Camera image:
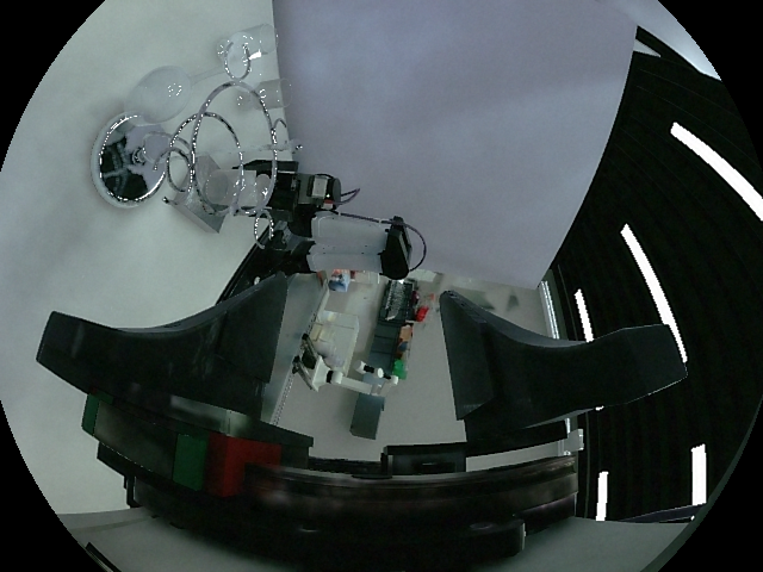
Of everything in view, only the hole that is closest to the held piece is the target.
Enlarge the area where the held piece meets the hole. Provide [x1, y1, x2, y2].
[160, 130, 280, 250]
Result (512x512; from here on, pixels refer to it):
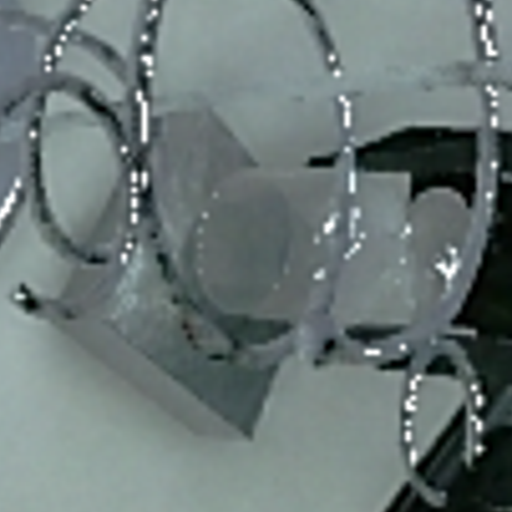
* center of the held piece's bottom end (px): (247, 241)
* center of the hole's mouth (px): (228, 280)
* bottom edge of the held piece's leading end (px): (241, 315)
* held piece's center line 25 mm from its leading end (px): (285, 244)
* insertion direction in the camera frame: [-0.98, -0.15, 0.12]
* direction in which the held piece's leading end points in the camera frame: [-0.97, -0.22, 0.12]
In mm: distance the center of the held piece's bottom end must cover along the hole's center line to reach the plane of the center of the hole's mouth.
Unclear from this far: probably 0 to 46 mm. A closer look would help.
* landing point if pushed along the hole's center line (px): (240, 242)
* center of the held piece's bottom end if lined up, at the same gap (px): (234, 280)
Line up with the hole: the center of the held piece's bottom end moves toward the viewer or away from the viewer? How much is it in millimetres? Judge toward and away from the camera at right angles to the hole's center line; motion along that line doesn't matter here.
Can't tell exactly from this view: probably between 14 mm toward and 1 mm away. A closer look or another angle would help.
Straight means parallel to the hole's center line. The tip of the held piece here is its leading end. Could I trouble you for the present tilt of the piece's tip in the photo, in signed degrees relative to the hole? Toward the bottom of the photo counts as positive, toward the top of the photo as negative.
-4°
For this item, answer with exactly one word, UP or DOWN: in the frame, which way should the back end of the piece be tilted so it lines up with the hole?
UP
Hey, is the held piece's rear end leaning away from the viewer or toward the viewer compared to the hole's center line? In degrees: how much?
2° toward
